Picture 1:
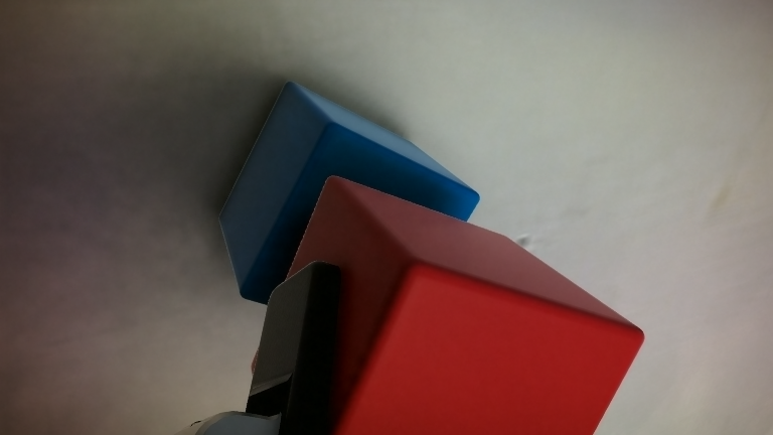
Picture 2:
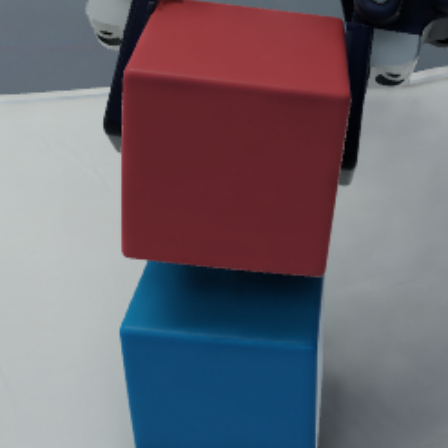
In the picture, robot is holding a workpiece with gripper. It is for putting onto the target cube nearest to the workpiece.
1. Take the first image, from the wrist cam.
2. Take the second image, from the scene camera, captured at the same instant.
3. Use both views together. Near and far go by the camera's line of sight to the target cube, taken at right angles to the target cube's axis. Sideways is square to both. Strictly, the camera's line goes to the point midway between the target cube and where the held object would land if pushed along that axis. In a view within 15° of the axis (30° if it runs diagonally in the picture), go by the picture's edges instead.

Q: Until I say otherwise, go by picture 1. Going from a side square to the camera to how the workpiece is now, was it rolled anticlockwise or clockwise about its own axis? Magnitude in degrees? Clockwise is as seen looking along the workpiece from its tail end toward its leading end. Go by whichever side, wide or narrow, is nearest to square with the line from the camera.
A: Anticlockwise, 34.4°
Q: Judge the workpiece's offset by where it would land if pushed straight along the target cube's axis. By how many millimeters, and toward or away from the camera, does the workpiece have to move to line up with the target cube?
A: 3.3 mm toward the camera.
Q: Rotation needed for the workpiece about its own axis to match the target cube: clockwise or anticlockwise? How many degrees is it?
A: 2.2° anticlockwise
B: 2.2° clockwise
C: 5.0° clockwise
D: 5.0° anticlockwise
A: C
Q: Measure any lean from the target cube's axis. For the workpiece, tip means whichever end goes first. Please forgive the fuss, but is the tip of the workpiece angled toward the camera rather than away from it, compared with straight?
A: No
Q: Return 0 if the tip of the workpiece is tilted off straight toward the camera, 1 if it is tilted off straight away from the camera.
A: 1
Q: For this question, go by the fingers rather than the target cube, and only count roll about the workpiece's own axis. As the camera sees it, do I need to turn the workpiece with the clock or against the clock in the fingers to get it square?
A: with
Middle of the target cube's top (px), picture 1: (367, 246)
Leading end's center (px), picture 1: (383, 298)
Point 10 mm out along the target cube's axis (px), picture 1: (380, 264)
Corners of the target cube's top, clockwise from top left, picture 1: (332, 121), (484, 197), (395, 344), (237, 299)
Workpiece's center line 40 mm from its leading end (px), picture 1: (454, 398)
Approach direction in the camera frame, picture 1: [-0.36, -0.41, 0.84]
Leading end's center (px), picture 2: (229, 215)
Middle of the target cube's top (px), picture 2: (229, 282)
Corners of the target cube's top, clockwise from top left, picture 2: (159, 228), (327, 241), (317, 345), (116, 328)
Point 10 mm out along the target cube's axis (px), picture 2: (229, 250)
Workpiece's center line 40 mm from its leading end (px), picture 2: (241, 76)
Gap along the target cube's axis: 17.3 mm
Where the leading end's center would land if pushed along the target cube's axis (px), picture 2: (230, 271)
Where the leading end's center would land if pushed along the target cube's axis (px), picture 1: (359, 264)
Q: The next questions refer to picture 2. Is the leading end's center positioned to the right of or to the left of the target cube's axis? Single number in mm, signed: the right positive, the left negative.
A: +0.2
